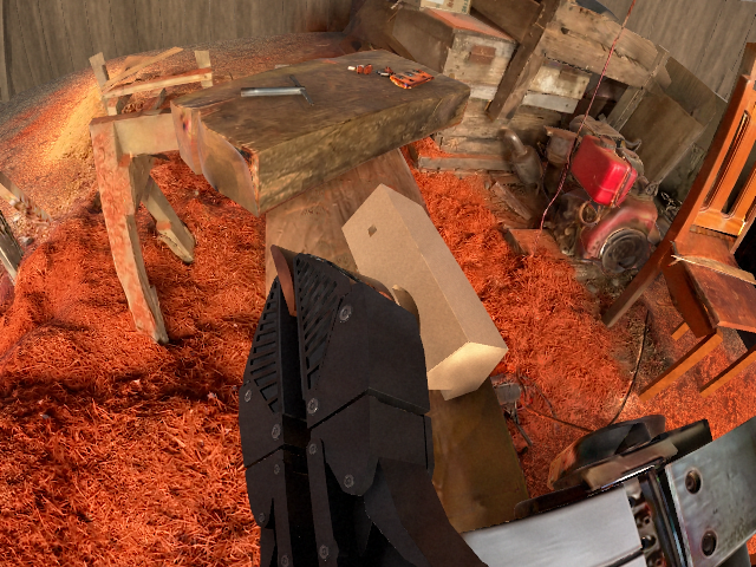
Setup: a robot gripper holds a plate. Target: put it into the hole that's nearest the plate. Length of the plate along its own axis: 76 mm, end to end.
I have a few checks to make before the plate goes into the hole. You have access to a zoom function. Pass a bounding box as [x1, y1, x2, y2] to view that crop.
[200, 170, 470, 440]
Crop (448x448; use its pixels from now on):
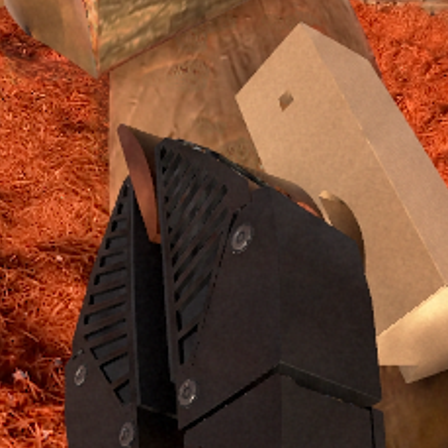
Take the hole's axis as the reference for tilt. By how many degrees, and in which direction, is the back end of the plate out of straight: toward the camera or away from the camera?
9°, toward the camera
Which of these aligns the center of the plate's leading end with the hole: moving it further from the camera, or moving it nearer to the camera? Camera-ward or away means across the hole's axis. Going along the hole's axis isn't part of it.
Further
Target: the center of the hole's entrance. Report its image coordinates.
(346, 227)
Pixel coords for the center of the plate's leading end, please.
(316, 221)
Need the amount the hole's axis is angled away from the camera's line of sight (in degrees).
42°
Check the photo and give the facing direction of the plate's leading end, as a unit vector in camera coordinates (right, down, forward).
[0.59, 0.19, 0.78]
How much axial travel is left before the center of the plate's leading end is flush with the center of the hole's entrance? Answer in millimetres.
22 mm
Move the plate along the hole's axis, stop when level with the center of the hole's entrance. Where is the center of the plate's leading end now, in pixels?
(358, 232)
